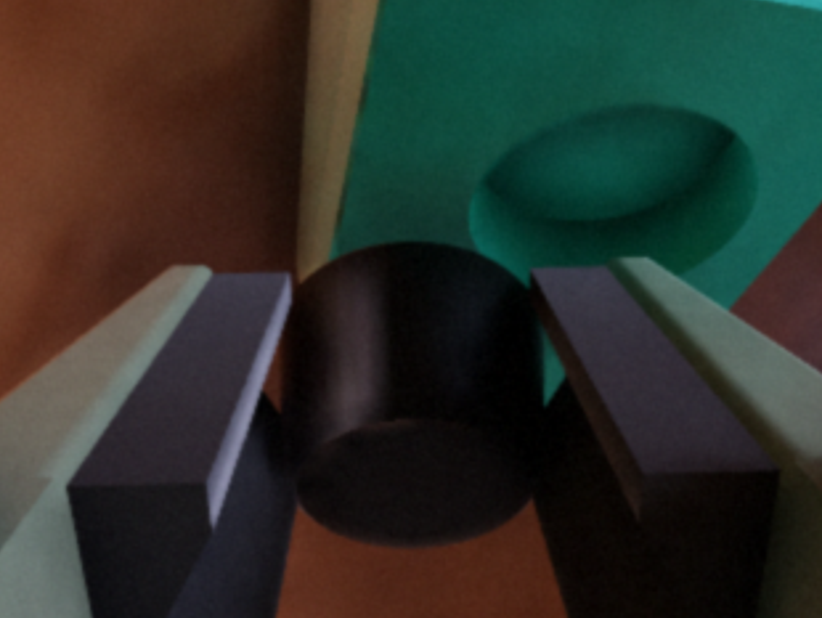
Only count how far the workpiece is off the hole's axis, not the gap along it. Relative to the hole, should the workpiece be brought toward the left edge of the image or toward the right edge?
It should be brought toward the right edge.
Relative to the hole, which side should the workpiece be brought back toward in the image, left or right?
Right
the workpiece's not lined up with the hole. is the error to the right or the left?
to the left
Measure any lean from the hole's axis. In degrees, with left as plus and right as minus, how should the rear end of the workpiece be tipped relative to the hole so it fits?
+2°
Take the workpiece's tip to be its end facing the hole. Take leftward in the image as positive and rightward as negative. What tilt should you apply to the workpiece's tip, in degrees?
-2°
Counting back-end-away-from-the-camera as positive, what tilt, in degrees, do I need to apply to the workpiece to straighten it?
9 degrees
